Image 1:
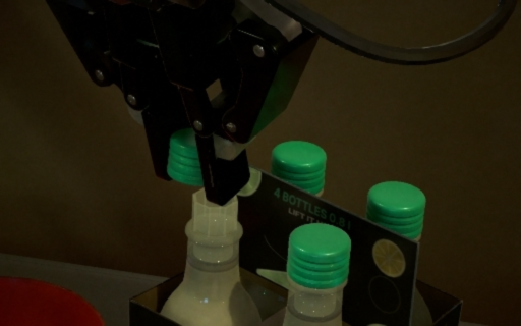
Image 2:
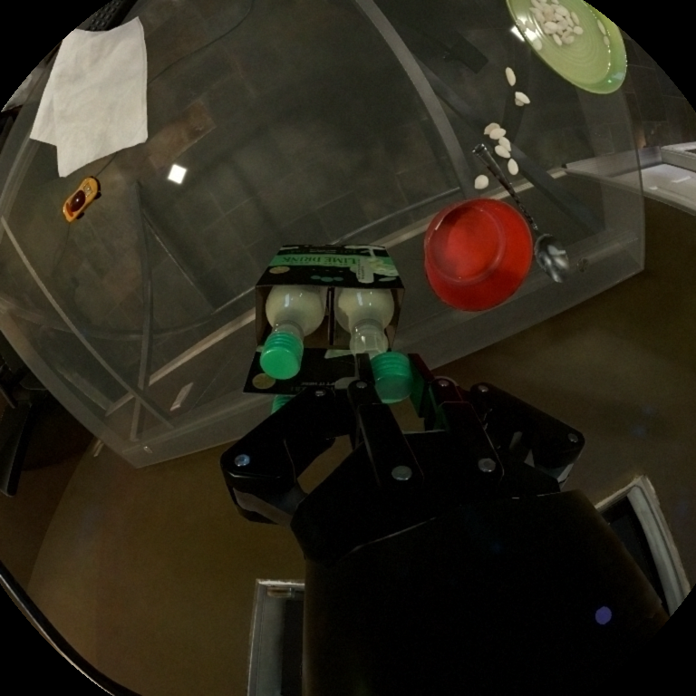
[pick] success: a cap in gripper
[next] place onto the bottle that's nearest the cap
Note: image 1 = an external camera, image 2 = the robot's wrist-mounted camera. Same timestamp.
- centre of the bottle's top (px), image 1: (215,197)
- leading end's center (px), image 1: (196,175)
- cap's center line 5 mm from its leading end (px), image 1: (197,164)
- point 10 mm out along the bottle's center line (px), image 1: (216,177)
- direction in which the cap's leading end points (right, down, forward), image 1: [-0.11, 0.92, 0.38]
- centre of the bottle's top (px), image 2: (370,361)
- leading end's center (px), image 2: (388,367)
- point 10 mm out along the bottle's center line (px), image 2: (372,371)
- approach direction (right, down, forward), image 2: [-0.01, -0.59, 0.81]
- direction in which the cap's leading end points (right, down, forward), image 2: [-0.02, -0.67, 0.74]
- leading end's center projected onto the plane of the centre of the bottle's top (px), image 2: (386,357)
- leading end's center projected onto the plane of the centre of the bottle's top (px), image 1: (195,192)
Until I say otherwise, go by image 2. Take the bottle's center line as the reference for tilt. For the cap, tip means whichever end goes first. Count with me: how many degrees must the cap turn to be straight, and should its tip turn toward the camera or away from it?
6 degrees, away from the camera.
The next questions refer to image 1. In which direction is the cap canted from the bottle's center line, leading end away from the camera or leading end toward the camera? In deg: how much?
toward, 5 degrees
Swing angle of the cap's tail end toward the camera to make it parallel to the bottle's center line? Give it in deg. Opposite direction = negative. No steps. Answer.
5
